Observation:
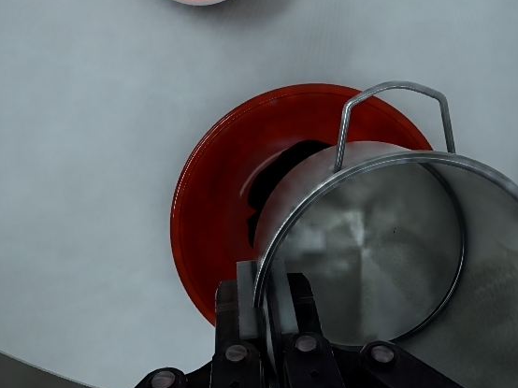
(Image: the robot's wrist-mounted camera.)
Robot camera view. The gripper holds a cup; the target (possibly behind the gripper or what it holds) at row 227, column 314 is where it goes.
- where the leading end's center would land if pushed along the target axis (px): [321, 203]
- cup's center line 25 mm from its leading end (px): [377, 268]
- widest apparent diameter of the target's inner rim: 268 px
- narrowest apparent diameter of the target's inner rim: 256 px

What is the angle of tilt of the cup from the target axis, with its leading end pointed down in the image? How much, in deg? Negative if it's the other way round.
+1
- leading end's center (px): [361, 248]
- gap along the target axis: 87 mm
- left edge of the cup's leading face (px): [253, 251]

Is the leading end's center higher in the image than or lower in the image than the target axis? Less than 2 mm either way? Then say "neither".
higher

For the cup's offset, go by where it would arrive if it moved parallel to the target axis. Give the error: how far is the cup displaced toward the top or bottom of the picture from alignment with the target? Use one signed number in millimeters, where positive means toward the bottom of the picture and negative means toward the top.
-14 mm
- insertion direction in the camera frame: [-0.12, -0.14, 0.98]
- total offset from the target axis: 14 mm
